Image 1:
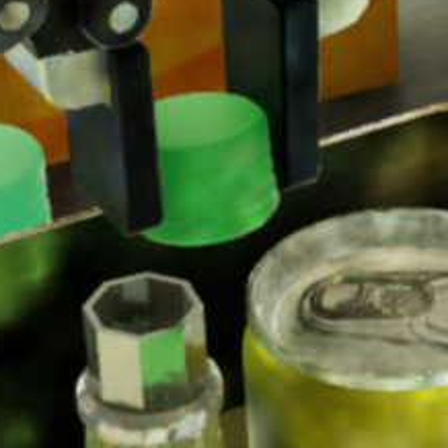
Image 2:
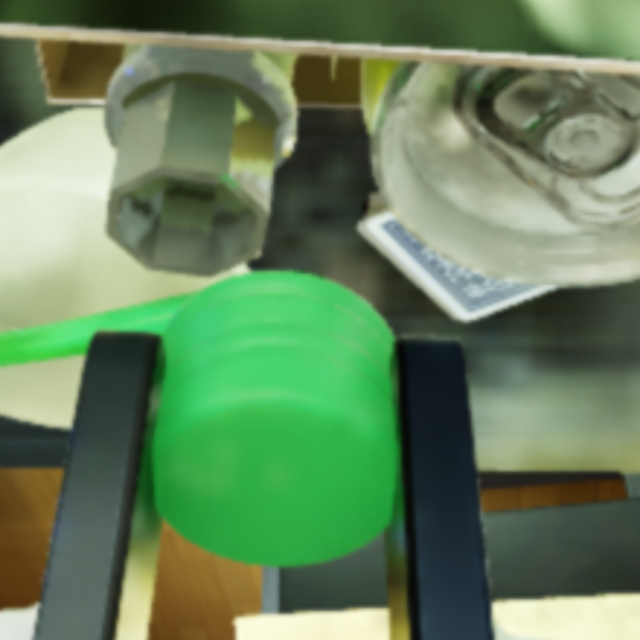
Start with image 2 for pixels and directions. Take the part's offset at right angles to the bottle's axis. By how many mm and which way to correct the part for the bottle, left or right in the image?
12 mm left
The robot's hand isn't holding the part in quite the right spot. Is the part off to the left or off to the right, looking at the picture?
It's off to the right.
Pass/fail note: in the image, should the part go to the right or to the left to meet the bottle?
To the left
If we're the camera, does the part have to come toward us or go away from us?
toward us
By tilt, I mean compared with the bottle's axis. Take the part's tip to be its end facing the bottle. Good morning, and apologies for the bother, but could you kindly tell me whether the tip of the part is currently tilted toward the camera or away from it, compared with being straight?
Away
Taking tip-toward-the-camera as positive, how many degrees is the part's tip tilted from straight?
-9 degrees
